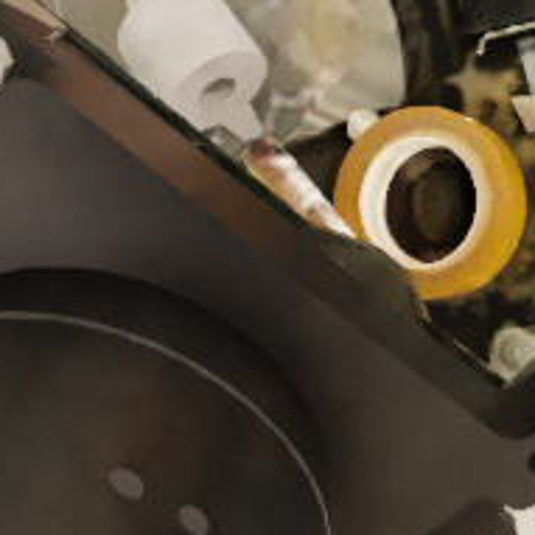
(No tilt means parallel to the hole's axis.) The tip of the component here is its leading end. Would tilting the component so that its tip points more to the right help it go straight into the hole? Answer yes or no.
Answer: yes
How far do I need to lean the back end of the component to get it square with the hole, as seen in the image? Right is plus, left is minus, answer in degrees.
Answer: -4°
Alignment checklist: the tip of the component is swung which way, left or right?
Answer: left
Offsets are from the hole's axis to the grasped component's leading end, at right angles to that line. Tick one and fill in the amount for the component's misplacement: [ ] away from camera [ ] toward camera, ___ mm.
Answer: Toward camera, 7 mm
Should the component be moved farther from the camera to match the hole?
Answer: Yes
